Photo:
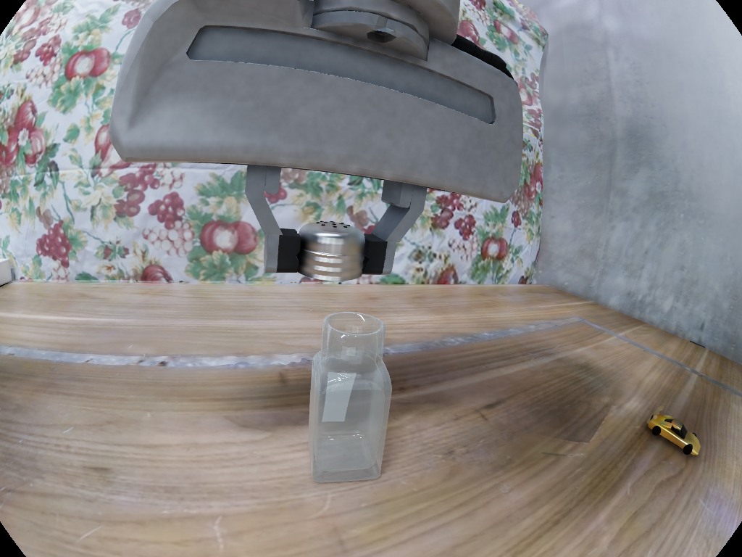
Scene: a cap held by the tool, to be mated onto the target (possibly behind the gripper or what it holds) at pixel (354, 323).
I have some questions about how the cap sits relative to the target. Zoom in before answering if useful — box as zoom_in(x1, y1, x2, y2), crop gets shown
zoom_in(240, 140, 470, 370)
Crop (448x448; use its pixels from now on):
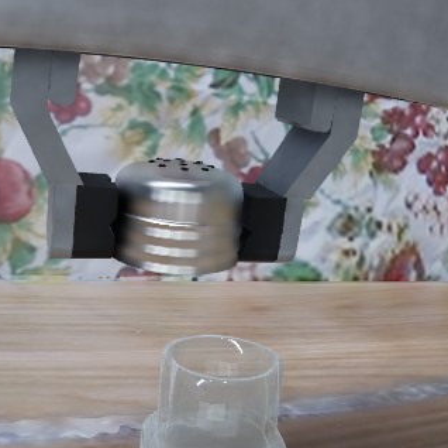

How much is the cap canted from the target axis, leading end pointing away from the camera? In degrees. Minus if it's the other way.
5

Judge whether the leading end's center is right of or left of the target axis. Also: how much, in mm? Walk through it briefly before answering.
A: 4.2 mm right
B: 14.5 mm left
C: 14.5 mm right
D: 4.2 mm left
Leading end at (172, 252), target at (223, 356)
Gap along the axis ≈ 23.1 mm
Pushed straight on, it lands at (166, 340)
Its miss has a component of 58.0 px left
Scale that way ≈ 3.99 px/mm
Offset = 58.0 / 3.99 = 14.5 mm
So: B

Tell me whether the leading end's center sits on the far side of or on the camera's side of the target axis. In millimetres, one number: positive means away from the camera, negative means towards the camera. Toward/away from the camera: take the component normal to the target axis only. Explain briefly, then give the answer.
Leading end at (172, 252), target at (223, 356)
Gap along the axis ≈ 23.1 mm
Pushed straight on, it lands at (166, 340)
Its miss has a component of 11.4 px away from the camera
Scale that way ≈ 1.46 px/mm
Offset = 11.4 / 1.46 = 7.8 mm
So: 7.8

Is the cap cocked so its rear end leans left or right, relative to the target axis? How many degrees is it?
right, 1 degree

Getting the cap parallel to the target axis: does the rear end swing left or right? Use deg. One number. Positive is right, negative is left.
-1

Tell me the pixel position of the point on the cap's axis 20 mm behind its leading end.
(180, 171)

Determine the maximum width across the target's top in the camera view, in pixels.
123 px

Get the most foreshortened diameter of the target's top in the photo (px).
46 px

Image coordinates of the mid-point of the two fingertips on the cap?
(169, 258)

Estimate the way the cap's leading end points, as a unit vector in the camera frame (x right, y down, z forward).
[-0.13, 0.94, 0.31]

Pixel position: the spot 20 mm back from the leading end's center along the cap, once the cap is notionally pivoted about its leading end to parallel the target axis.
(179, 170)
